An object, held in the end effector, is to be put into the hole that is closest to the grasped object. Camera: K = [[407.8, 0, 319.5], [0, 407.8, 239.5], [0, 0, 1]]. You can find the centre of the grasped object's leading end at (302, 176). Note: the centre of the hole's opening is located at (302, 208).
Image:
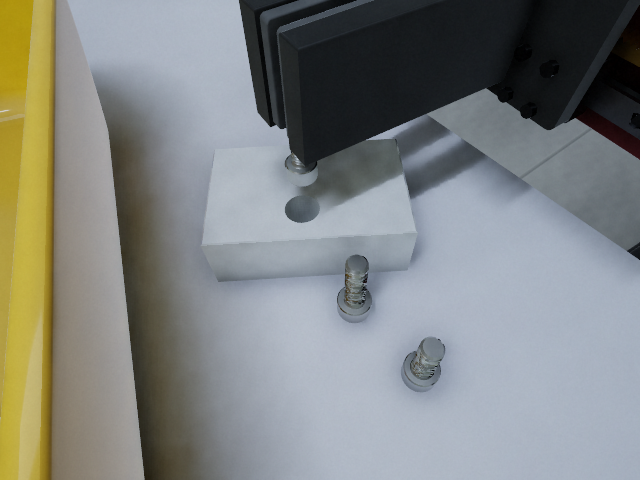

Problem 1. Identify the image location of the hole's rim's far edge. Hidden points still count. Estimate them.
(300, 195)
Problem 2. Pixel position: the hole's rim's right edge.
(319, 207)
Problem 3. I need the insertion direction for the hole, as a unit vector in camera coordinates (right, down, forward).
[0.03, 0.57, 0.82]
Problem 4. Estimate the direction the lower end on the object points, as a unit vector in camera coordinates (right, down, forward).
[0.03, 0.55, 0.83]
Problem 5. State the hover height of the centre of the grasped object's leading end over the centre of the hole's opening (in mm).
8.6 mm
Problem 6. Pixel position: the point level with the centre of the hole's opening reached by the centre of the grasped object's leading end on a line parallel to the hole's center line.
(304, 196)
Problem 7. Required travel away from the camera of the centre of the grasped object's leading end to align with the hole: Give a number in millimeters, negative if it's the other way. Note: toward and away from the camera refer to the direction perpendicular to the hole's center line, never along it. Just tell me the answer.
-4.6
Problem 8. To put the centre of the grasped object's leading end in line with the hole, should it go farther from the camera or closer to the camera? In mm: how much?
closer, 4.6 mm
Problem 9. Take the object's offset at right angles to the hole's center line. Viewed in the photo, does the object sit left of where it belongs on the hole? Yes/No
No
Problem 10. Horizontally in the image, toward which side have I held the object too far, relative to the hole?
The right.
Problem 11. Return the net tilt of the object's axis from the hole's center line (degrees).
1 degree
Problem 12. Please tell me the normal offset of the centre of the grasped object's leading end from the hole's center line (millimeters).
4.8 mm
